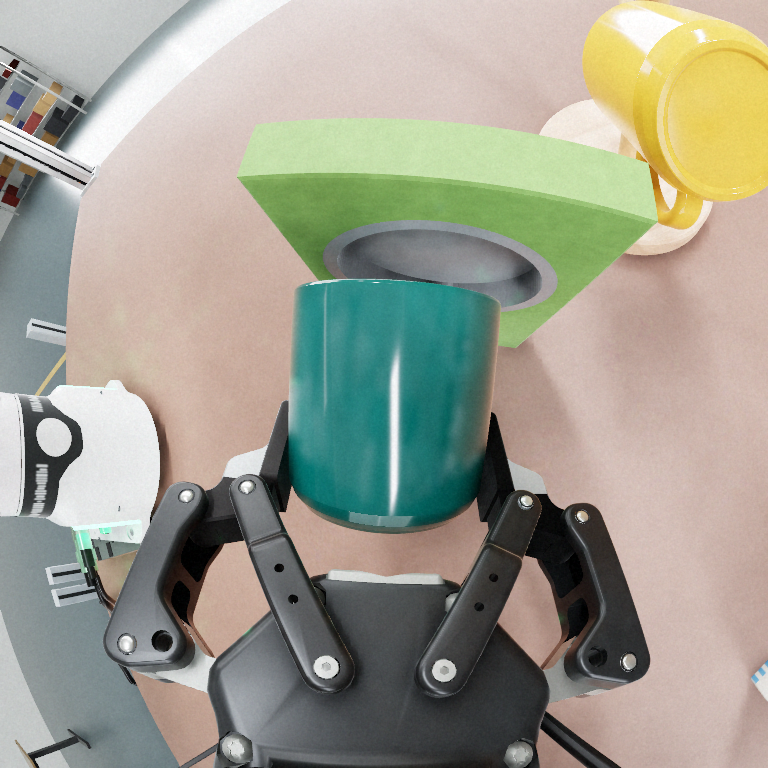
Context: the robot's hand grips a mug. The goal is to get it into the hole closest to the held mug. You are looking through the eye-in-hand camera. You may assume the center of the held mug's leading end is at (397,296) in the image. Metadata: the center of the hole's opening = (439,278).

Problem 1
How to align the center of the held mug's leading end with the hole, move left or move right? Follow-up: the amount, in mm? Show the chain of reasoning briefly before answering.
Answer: Leading end at (397,296), hole at (439,278)
Gap along the axis ≈ 11.3 mm
Pushed straight in, it lands at (401,267)
Its miss has a component of 38.6 px left
Scale that way ≈ 2.73 px/mm
Offset = 38.6 / 2.73 = 14.1 mm
=> Right, 14.1 mm

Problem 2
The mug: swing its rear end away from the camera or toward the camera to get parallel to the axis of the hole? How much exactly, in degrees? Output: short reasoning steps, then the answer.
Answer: If it were straight, the mug would be seen about 73° from end-on
It's seen about 83° from end-on
Its rear end leans 83 - 73 = 10° away from the camera, so its leading end points toward the camera
=> Toward, 10°

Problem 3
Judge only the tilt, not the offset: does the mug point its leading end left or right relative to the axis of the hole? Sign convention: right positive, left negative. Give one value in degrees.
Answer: -4

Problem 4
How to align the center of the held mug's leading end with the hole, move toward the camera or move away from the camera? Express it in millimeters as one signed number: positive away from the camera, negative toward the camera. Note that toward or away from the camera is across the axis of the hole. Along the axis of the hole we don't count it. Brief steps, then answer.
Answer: Leading end at (397,296), hole at (439,278)
Gap along the axis ≈ 11.3 mm
Pushed straight in, it lands at (401,267)
Its miss has a component of 5.9 px toward the camera
Scale that way ≈ 0.98 px/mm
Offset = 5.9 / 0.98 = 6.0 mm
=> 6.0

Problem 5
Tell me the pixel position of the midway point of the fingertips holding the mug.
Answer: (388,411)

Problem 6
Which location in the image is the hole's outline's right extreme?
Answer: (536,294)

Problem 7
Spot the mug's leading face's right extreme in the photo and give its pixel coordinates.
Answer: (498,305)

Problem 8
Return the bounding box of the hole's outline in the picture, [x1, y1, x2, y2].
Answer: [337, 229, 542, 309]

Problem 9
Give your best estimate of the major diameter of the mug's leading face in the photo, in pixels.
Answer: 208 px

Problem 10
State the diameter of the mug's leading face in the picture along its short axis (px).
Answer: 28 px

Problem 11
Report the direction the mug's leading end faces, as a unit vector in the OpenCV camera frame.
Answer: [0.07, -0.99, -0.10]

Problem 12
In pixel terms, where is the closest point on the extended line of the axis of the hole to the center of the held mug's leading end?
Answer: (435,306)

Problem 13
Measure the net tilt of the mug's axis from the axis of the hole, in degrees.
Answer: 11°
